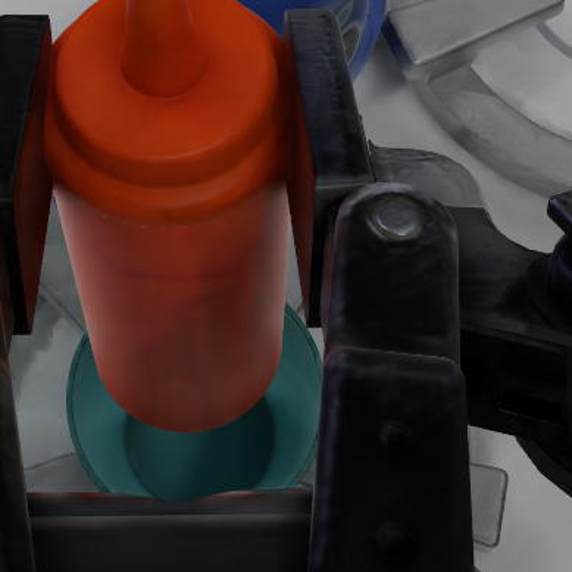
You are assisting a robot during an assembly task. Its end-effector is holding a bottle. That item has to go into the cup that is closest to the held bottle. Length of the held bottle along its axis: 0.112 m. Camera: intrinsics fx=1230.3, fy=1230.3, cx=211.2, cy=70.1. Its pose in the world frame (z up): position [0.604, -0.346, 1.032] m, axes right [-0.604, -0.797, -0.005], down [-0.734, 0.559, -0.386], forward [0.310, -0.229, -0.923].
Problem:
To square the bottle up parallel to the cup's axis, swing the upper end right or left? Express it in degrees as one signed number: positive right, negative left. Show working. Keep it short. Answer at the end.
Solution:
Lower end at (187, 341)
50 mm back along its center line: (177, 220)
If it were straight, that would be at (180, 280)
The difference has a component of 3.6 px left
At about 6.63 px/mm, that's 3.6 / 6.63 = 0.5 mm
Its upper end leans asin(0.5 / 50) = 1° that way, so its lower end points right
So: 1
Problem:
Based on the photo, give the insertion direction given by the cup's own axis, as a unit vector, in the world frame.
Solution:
[0.00, 0.00, -1.00]
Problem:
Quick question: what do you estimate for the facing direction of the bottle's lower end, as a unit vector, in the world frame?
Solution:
[-0.16, 0.11, -0.98]
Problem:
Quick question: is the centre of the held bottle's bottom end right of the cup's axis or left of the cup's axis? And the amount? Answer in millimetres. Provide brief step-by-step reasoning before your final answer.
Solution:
Lower end at (187, 341), cup at (196, 394)
Gap along the axis ≈ 3.9 mm
Pushed straight in, it lands at (188, 345)
Its miss has a component of 8.7 px left
Scale that way ≈ 5.32 px/mm
Offset = 8.7 / 5.32 = 1.6 mm
So: Left, 1.6 mm
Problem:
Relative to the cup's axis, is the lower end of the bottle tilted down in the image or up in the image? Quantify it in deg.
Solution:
Down, 11°
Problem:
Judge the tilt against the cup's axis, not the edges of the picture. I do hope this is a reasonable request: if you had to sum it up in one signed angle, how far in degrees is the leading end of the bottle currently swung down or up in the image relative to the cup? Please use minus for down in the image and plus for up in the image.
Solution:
-11°
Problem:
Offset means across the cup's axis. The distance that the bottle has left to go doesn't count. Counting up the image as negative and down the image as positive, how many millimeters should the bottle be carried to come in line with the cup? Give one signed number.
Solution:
+9.1 mm
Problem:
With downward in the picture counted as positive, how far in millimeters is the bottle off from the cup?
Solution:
-9.1 mm
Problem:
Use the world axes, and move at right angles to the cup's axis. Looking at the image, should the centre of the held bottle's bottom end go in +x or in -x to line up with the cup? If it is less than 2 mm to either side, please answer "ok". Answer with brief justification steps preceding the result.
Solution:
Move right ≈ 1.6 mm, along [-0.60, -0.80, 0.00]
Move down in the image ≈ 9.1 mm, along [-0.80, 0.60, 0.00]
x: 1.6 × -0.6 + 9.1 × -0.8 = -8.2 mm
So: -x
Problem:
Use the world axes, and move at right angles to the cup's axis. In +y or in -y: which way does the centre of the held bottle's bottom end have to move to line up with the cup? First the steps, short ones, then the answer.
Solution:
Move right ≈ 1.6 mm, along [-0.60, -0.80, 0.00]
Move down in the image ≈ 9.1 mm, along [-0.80, 0.60, 0.00]
y: 1.6 × -0.8 + 9.1 × 0.6 = 4.2 mm
So: +y
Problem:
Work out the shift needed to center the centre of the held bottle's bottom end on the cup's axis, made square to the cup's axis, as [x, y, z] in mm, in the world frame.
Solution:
[-8.2, 4.2, 0.0]
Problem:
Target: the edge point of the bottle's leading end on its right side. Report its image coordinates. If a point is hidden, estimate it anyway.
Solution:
(281, 341)
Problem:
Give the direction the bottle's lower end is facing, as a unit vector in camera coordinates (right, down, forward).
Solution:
[0.02, 0.55, 0.83]
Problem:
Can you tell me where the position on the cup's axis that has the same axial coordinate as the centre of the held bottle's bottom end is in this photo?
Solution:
(196, 391)
